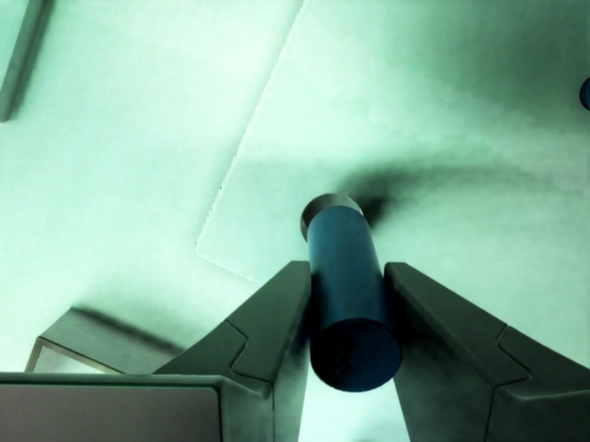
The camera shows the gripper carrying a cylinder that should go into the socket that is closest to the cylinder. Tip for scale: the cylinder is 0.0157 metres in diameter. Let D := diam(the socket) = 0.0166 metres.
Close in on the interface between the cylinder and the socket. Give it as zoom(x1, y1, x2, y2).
zoom(220, 120, 480, 380)
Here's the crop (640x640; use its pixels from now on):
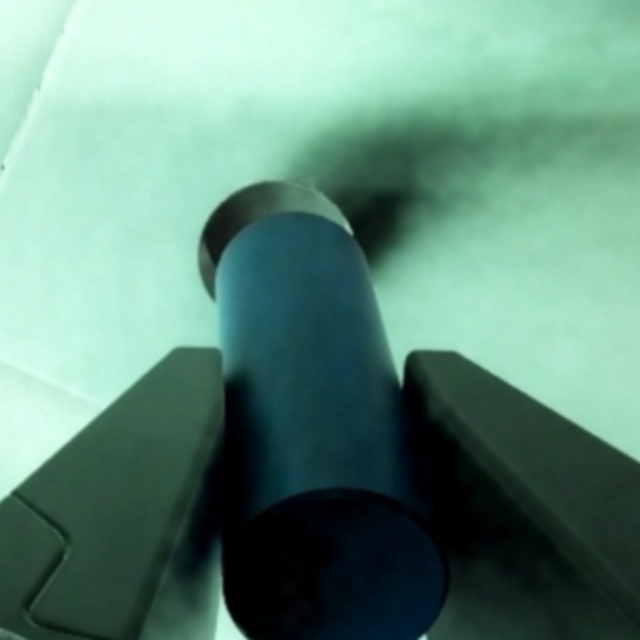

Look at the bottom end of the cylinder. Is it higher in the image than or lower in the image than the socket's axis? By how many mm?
lower, 0.5 mm

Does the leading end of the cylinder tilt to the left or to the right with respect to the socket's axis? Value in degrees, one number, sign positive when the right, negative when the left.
-2

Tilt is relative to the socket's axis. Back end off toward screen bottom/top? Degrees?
Toward screen bottom, 10°

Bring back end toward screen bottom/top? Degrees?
Toward screen top, 10°
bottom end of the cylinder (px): (292, 280)
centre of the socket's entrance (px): (276, 257)
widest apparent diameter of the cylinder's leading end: 153 px
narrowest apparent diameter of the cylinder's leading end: 137 px
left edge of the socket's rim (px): (198, 256)
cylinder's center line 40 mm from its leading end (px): (325, 509)
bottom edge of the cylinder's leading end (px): (289, 347)
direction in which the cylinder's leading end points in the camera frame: [0.01, -0.41, 0.91]
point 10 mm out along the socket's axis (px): (279, 282)

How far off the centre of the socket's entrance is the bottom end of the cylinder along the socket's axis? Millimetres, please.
Can't tell exactly when looking along the axis: roughly 0 to 10 mm. A side view would help.
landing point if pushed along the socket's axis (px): (289, 262)
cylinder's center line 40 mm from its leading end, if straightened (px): (311, 427)
